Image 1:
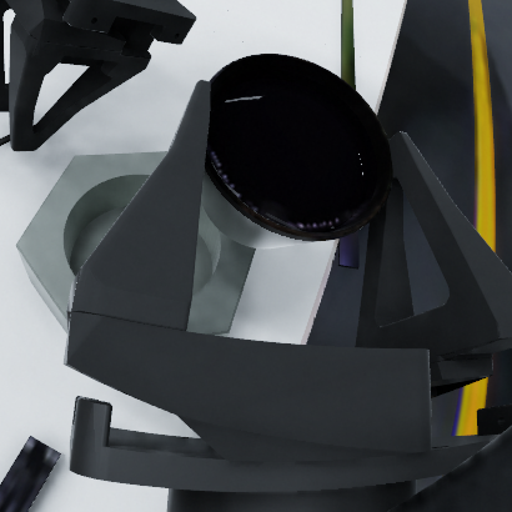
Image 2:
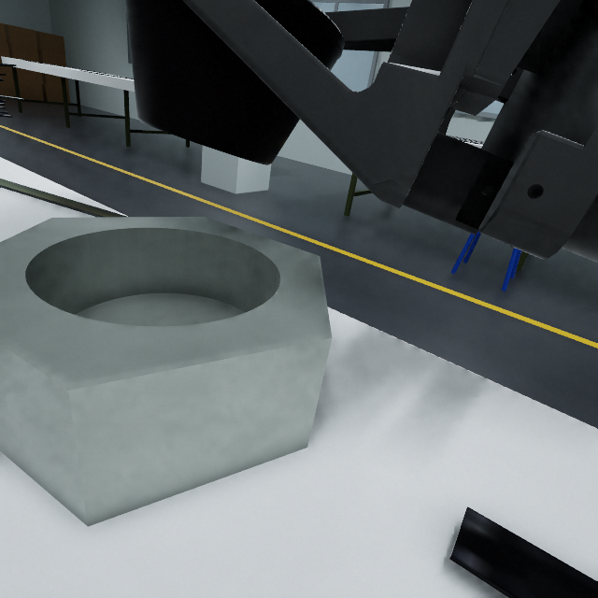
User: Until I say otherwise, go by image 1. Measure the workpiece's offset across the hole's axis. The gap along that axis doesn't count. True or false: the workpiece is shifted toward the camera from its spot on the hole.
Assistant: False
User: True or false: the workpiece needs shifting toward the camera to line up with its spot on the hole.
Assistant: True
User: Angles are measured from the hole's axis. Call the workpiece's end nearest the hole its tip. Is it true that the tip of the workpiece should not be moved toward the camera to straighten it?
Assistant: No
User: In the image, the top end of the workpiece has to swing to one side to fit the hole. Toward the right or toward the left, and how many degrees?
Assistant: Toward the left, 10°
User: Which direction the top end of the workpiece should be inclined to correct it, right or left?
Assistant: It should be inclined to the left.
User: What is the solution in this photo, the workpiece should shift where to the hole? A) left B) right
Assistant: A
